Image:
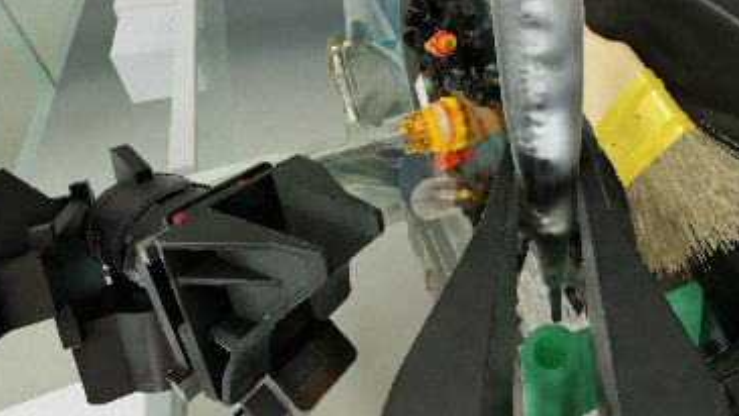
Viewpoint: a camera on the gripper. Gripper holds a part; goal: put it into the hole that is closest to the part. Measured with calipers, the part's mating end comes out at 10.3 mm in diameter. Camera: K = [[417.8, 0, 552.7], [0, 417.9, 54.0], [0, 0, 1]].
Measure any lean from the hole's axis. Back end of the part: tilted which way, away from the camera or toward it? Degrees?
Toward the camera, 8°
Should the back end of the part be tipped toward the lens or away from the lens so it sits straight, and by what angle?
Away from the lens, 8°
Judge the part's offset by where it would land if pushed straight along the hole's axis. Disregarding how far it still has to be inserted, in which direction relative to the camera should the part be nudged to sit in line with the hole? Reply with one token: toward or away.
toward
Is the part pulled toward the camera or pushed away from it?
pushed
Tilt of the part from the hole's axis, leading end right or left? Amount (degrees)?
right, 1°
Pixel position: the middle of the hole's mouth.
(550, 351)
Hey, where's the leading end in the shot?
(556, 317)
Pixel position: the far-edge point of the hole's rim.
(550, 334)
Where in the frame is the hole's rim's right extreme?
(569, 350)
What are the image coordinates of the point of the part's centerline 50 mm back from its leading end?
(550, 221)
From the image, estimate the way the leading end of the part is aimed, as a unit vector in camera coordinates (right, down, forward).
[0.04, 0.91, 0.41]
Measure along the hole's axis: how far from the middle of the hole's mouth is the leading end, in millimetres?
4 mm
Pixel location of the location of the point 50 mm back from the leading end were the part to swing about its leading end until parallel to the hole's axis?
(552, 207)
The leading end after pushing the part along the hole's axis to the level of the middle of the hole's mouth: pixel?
(556, 324)
